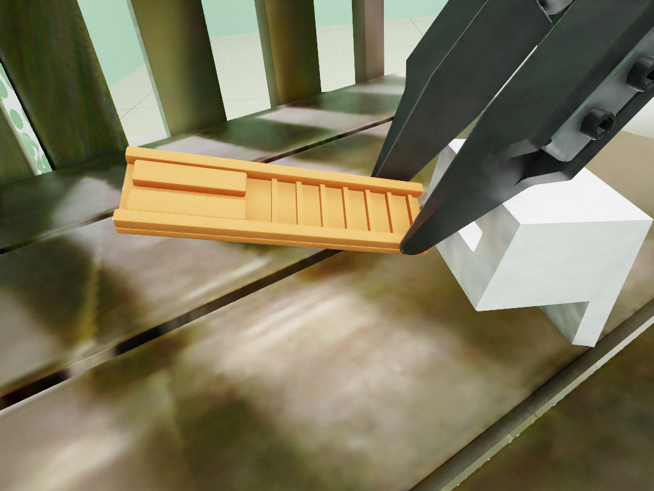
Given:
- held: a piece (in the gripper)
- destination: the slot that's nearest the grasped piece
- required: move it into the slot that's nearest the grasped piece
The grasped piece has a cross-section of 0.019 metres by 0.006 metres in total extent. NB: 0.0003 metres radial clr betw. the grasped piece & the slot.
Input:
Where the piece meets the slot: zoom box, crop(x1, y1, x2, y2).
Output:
crop(150, 10, 540, 400)
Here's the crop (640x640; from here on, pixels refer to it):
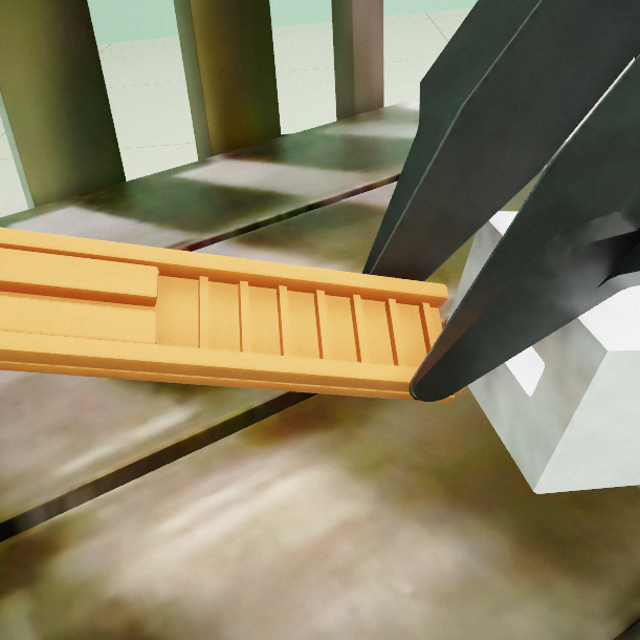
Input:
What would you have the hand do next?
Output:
Tilt the piece's back end 7° down in the image and 2° away from the camera, pivoting on its leading end. Turn it 23° counterclockwise, as seen from its back end. Then slide it straight in.
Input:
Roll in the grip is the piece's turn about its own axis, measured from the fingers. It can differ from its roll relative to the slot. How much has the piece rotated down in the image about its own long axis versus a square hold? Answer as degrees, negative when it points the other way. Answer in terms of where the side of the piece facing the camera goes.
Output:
25
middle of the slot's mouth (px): [509, 343]
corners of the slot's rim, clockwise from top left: [489, 293], [546, 364], [530, 398], [478, 324]
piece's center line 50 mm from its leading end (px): [126, 310]
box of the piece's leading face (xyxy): [430, 282, 469, 404]
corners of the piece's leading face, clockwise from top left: [447, 282], [469, 387], [449, 404], [430, 303]
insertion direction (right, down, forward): [0.97, -0.04, 0.24]
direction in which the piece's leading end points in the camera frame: [0.96, 0.07, 0.28]
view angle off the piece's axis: 61°
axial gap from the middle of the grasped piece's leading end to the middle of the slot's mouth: 11 mm
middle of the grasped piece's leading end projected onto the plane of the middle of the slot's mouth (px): [508, 341]
